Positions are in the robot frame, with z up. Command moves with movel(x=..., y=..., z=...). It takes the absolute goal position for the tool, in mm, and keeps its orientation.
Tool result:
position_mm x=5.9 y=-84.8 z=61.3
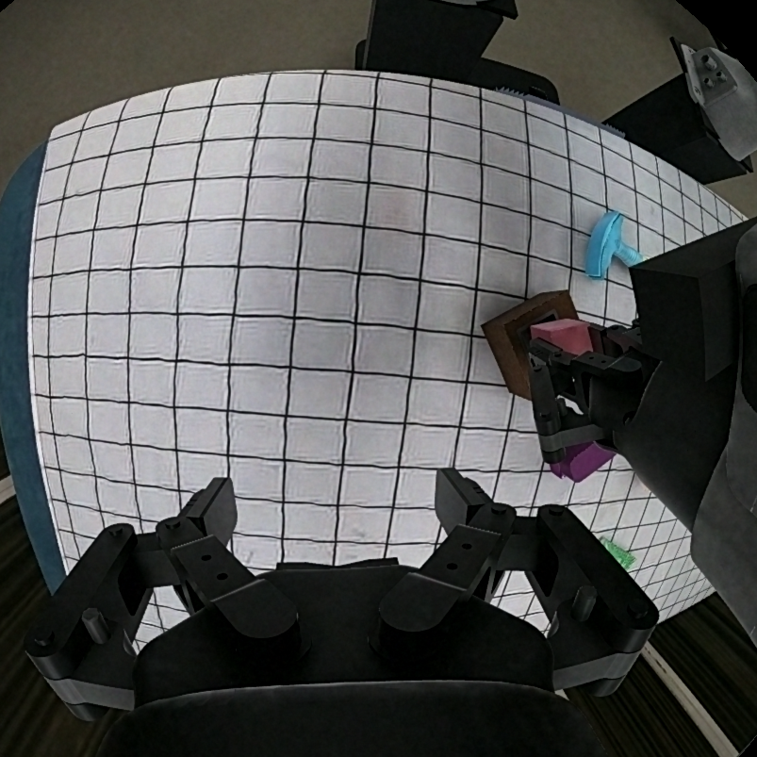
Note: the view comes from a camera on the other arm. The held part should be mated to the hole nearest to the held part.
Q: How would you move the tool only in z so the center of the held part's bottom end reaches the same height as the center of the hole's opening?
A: movel(x=5.9, y=-84.8, z=56.3)
